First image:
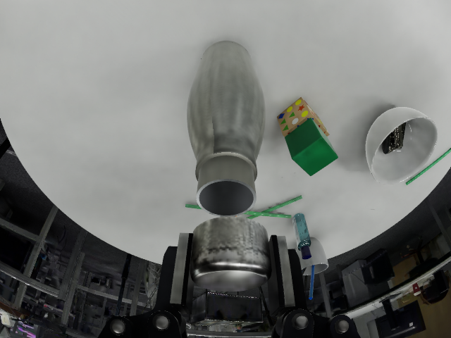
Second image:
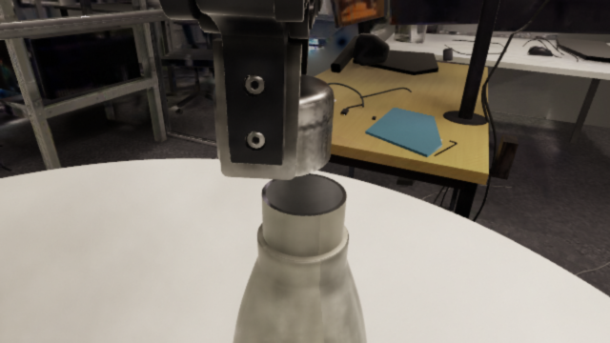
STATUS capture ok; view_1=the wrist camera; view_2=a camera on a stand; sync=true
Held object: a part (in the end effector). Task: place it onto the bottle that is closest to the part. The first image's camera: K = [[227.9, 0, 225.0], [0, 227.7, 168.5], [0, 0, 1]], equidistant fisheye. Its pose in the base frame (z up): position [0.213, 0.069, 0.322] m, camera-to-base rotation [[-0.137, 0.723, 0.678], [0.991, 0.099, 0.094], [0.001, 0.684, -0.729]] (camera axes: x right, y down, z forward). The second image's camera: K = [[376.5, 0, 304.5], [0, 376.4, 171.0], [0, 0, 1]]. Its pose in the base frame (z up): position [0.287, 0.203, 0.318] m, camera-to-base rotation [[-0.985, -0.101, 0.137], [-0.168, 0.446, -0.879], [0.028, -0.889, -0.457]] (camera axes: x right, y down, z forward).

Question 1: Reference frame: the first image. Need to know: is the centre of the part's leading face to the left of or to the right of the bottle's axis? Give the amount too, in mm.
right, 1.8 mm
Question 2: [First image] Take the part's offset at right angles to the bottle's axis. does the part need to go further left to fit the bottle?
yes
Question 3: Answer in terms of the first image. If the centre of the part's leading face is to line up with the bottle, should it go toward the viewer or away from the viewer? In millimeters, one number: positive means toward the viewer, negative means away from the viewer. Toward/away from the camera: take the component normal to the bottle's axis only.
10.8
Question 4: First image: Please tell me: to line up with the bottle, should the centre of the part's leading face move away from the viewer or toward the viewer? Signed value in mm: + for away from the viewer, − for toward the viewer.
-10.8
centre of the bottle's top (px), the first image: [226, 199]
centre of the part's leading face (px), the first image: [230, 235]
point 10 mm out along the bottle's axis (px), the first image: [226, 215]
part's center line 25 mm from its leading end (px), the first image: [230, 279]
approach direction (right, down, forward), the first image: [0.00, -0.68, 0.73]
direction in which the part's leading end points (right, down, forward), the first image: [0.00, -0.68, 0.73]
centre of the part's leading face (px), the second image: [274, 156]
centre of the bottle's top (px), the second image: [304, 192]
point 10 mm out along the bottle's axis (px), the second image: [304, 168]
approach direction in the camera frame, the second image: [-0.03, 0.89, 0.46]
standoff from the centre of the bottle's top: 15.5 mm
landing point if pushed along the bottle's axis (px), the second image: [275, 193]
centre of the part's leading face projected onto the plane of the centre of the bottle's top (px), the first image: [229, 211]
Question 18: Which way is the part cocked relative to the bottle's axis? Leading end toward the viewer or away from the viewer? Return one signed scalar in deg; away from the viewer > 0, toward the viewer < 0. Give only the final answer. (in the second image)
0
